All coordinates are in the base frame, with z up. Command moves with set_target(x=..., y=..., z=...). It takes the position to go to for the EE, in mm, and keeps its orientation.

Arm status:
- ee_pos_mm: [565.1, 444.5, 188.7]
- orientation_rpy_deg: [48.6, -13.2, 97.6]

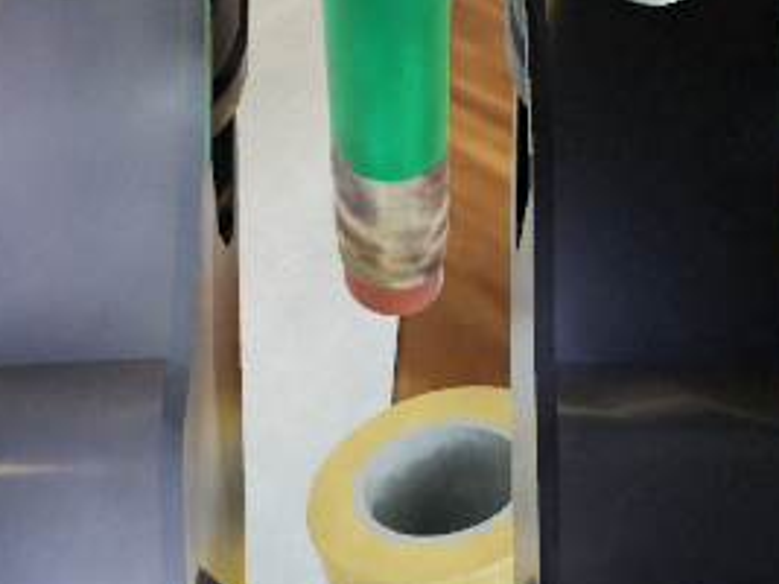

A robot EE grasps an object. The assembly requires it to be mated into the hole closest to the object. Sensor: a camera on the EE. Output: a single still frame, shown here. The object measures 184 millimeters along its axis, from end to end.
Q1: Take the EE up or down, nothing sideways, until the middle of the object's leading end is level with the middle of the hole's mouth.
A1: set_target(x=565.1, y=444.5, z=165.9)
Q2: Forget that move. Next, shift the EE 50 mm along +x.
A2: set_target(x=615.1, y=444.5, z=188.7)
